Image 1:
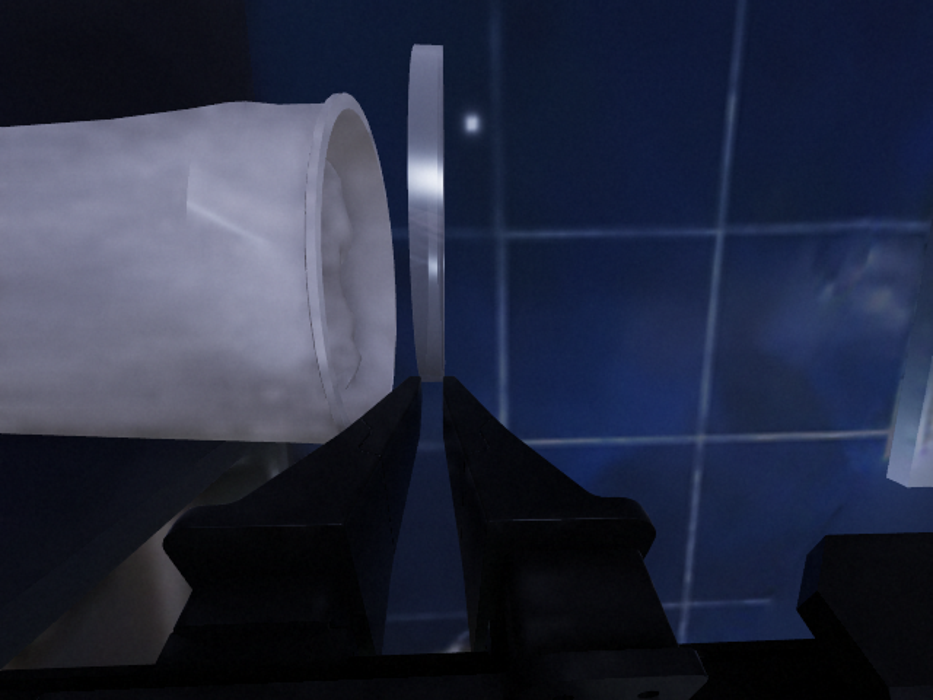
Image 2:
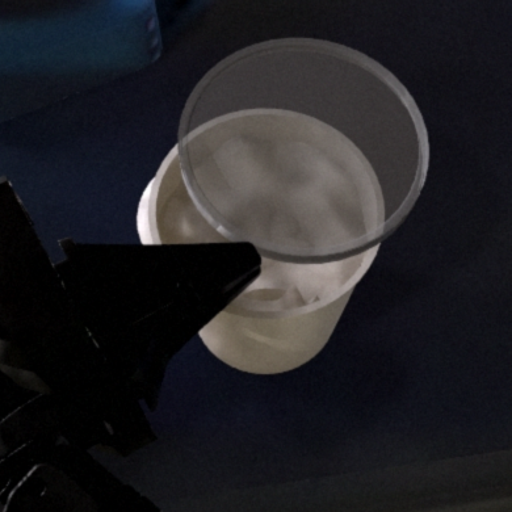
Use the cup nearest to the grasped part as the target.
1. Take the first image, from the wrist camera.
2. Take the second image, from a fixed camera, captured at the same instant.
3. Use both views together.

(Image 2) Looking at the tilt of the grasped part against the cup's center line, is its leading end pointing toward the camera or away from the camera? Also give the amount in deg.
Away, 0.9 degrees
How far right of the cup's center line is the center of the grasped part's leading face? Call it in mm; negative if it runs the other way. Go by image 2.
15
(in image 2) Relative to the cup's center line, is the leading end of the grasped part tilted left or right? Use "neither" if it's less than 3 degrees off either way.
neither
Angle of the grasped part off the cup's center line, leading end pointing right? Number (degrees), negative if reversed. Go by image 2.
-1.3
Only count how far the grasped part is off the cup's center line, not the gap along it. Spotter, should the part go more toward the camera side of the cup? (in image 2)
Yes
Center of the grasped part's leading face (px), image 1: (421, 232)
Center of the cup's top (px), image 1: (372, 285)
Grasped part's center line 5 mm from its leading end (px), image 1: (434, 232)
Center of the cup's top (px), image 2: (267, 207)
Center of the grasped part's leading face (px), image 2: (303, 150)
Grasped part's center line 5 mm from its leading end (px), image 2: (304, 144)
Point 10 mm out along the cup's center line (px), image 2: (268, 197)
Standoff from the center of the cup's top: 16 mm
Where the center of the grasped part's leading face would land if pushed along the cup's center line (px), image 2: (302, 168)
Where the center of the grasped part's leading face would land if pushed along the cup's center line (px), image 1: (379, 233)
